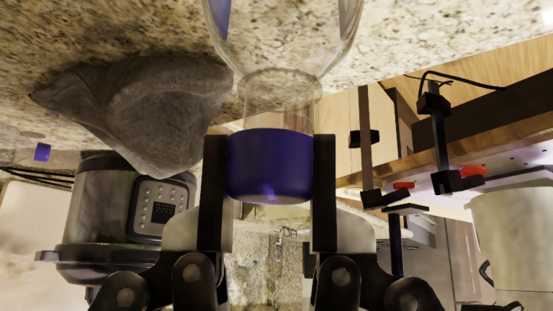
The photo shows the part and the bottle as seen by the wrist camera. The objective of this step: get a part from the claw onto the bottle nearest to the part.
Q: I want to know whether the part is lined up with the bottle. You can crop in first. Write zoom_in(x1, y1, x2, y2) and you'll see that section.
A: zoom_in(190, 70, 350, 230)
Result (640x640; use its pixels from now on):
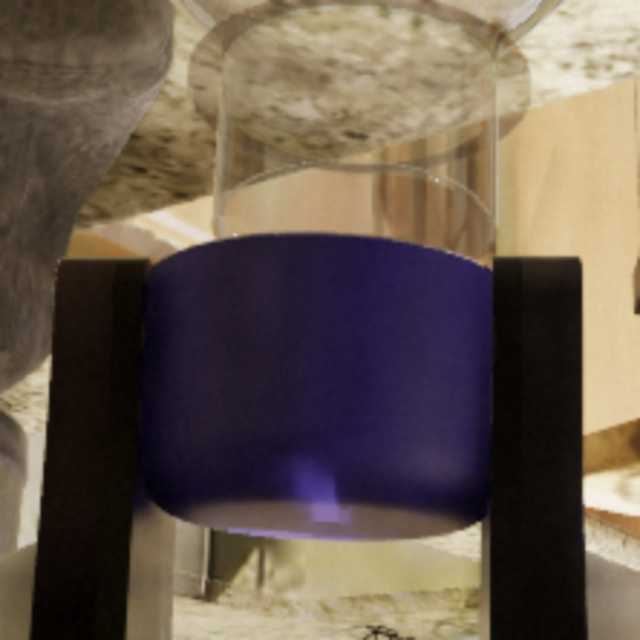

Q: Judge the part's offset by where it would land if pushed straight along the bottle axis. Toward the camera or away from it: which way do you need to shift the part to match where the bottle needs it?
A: Away

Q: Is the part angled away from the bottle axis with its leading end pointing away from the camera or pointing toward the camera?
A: Toward

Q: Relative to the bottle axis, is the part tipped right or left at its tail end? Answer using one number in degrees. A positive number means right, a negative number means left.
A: -1
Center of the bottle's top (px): (353, 234)
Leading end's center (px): (329, 289)
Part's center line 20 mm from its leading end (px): (319, 521)
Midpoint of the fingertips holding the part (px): (325, 288)
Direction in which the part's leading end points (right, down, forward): [0.04, -0.97, 0.26]
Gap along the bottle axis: 6.3 mm
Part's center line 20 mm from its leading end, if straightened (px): (321, 518)
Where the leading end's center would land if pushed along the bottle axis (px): (332, 222)
